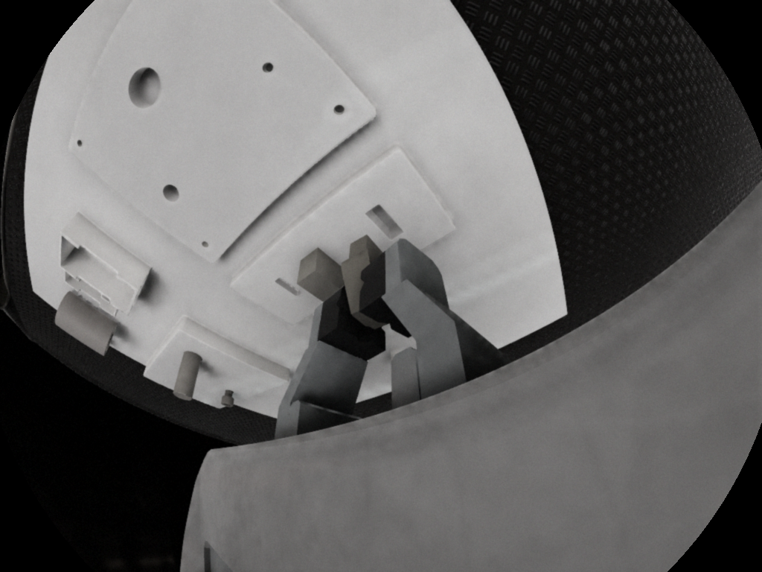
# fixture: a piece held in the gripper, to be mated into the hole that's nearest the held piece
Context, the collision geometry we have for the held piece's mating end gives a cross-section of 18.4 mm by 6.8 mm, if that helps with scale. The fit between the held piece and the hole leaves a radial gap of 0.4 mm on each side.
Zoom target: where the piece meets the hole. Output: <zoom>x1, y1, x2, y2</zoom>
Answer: <zoom>290, 130, 460, 300</zoom>
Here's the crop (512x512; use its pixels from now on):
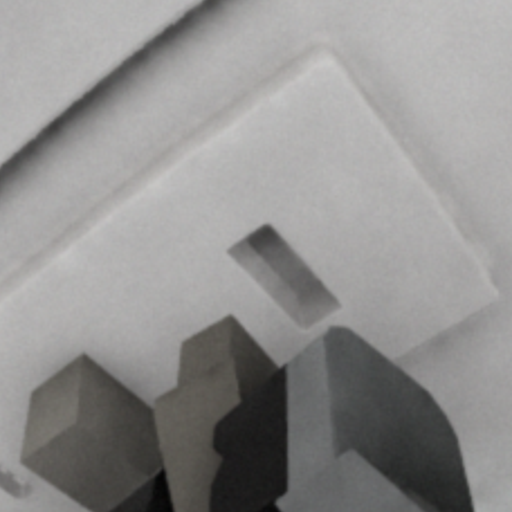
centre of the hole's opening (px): x=286, y=280
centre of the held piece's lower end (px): x=254, y=381
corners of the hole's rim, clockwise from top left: x=225, y=251, x=267, y=222, x=343, y=308, x=303, y=333
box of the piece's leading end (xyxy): [180, 313, 322, 440]
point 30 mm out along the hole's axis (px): x=311, y=420
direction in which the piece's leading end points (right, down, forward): [-0.02, -0.73, 0.68]
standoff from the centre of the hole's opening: 31 mm
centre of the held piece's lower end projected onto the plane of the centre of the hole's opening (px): x=238, y=237
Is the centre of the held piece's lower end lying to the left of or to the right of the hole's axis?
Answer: left
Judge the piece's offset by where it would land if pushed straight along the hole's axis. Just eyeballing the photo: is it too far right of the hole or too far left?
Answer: It's too far left.
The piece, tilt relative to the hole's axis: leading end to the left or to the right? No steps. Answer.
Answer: right
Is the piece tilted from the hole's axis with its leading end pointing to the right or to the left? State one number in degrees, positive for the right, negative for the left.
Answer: +4.0
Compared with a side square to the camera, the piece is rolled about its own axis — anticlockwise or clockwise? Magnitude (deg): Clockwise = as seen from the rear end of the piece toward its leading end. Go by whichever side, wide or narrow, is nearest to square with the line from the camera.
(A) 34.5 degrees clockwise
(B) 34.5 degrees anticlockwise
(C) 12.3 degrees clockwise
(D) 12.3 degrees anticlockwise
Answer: B
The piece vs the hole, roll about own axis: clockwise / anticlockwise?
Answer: clockwise
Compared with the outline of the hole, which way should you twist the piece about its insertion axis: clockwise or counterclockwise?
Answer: Twist it counterclockwise.
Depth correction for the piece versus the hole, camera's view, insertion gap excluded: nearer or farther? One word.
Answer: farther
